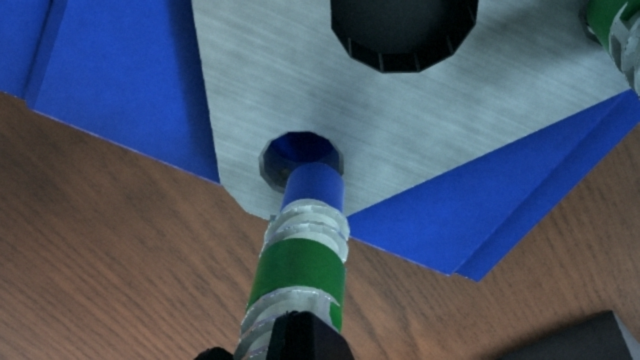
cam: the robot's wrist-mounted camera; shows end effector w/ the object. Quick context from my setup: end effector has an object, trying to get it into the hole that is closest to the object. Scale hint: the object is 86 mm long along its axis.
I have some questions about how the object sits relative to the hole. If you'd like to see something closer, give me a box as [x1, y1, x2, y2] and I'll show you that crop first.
[140, 0, 500, 360]
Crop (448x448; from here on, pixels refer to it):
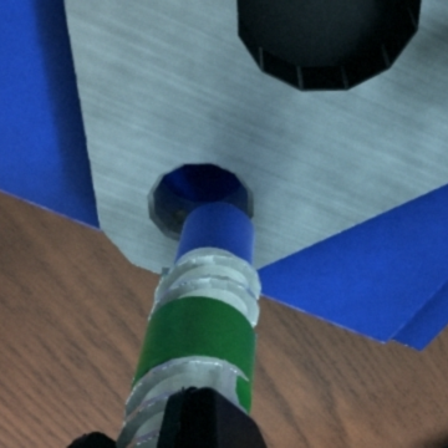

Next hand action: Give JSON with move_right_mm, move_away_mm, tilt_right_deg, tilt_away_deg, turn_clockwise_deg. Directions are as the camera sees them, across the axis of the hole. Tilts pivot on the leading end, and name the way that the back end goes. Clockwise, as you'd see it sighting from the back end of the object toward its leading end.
{"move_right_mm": -4.3, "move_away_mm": -3.6, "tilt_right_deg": 5, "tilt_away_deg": 7, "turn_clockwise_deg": 0}
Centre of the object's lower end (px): (219, 227)
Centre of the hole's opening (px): (200, 205)
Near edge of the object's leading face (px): (221, 199)
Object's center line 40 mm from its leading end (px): (200, 343)
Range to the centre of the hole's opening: 18.4 cm
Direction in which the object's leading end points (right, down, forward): [0.08, -0.52, 0.85]
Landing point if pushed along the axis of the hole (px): (219, 219)
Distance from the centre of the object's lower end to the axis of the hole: 6 mm
